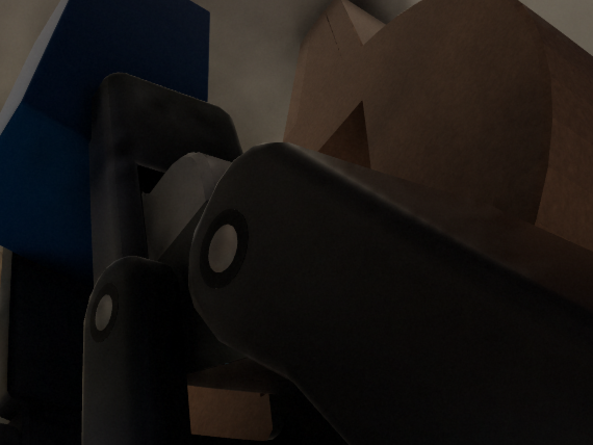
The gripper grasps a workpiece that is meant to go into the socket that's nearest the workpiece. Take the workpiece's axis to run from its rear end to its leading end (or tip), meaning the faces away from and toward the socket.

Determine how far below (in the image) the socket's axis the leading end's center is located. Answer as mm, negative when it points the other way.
-2

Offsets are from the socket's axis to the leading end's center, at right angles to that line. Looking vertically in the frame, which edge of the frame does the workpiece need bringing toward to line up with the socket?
The bottom edge

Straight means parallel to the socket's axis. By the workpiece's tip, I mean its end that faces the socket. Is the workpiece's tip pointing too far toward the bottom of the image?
No

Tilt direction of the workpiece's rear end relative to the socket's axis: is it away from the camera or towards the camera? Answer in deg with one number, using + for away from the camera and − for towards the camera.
-8

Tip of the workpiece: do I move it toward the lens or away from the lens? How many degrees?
Toward the lens, 8°

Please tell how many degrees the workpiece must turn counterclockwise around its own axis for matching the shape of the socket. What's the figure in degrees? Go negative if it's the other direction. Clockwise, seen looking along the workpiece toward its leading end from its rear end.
-1

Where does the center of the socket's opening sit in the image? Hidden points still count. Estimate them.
(320, 234)

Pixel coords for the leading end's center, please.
(166, 138)

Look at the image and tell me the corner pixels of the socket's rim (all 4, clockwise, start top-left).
(362, 99), (384, 304), (259, 397), (281, 191)

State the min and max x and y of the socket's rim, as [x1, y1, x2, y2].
[259, 99, 384, 397]

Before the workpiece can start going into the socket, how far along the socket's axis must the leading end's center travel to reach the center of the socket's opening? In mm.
37 mm

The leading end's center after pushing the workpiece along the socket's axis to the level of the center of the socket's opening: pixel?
(325, 227)
